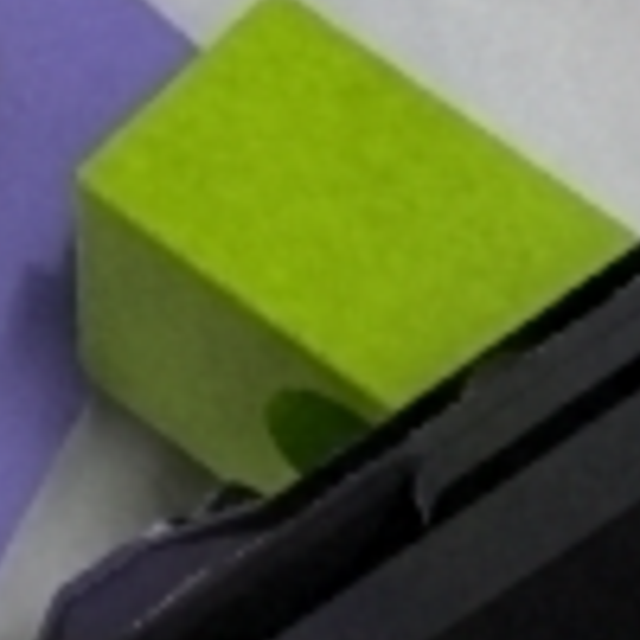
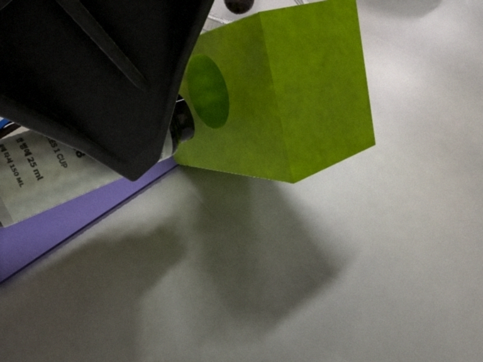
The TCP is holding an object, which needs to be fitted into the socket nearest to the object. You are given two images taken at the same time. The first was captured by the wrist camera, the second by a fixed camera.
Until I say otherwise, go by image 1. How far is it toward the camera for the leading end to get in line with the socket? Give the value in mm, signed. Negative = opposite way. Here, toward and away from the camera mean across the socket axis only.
+6.2
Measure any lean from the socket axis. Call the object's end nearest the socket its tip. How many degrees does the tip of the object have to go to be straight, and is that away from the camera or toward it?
4°, away from the camera
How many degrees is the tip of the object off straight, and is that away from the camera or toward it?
4°, toward the camera
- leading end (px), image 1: (273, 528)
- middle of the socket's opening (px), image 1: (347, 464)
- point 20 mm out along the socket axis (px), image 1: (255, 573)
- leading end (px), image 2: (180, 116)
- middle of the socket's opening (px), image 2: (207, 92)
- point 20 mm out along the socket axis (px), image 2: (158, 106)
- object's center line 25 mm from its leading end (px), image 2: (117, 140)
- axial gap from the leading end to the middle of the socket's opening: 11.4 mm
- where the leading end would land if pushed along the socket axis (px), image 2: (206, 108)
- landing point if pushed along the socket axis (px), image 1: (323, 469)
